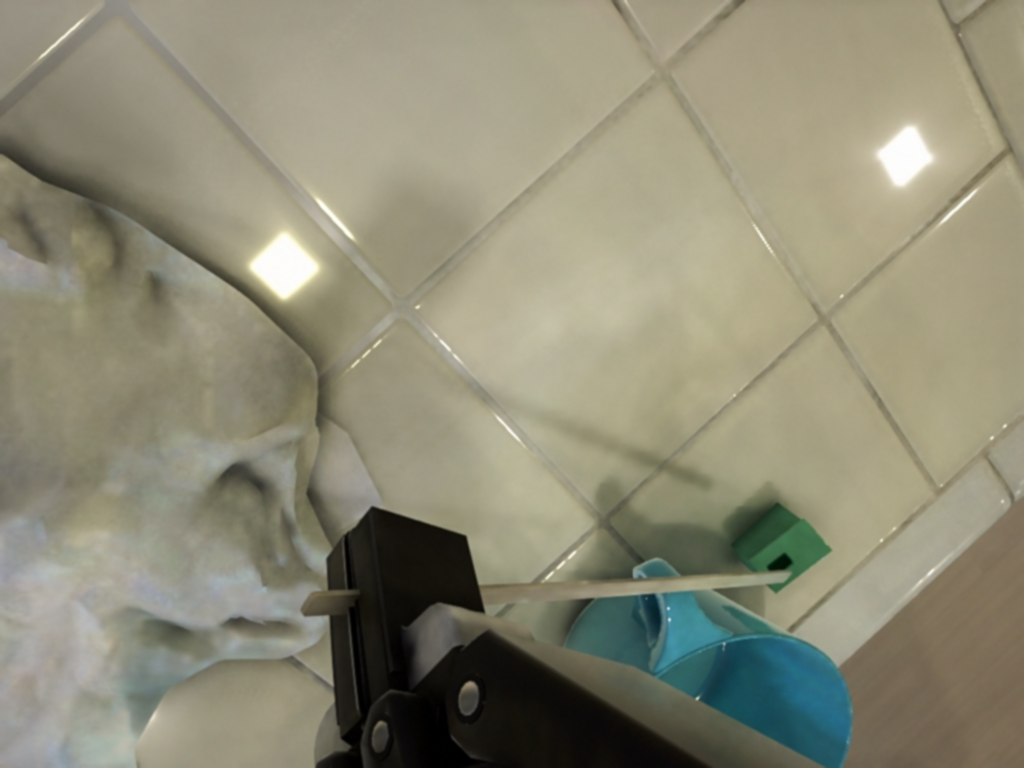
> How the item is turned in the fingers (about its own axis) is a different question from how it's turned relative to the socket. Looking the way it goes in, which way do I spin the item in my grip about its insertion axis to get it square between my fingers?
Clockwise

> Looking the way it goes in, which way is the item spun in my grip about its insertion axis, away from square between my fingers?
Counterclockwise

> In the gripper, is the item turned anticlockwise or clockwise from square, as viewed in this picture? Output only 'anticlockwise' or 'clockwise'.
anticlockwise

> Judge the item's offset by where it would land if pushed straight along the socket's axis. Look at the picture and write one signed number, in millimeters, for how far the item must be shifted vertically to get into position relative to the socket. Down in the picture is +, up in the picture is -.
-3 mm

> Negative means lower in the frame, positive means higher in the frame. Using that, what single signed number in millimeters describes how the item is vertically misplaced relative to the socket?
-3 mm

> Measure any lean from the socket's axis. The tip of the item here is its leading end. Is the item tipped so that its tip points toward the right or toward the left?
Its tip points toward the right.

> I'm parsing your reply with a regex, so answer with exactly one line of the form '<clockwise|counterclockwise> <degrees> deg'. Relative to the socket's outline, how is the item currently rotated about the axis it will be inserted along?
counterclockwise 9 deg

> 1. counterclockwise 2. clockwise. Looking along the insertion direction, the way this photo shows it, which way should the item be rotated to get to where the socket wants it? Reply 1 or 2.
2

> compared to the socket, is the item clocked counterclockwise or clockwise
counterclockwise
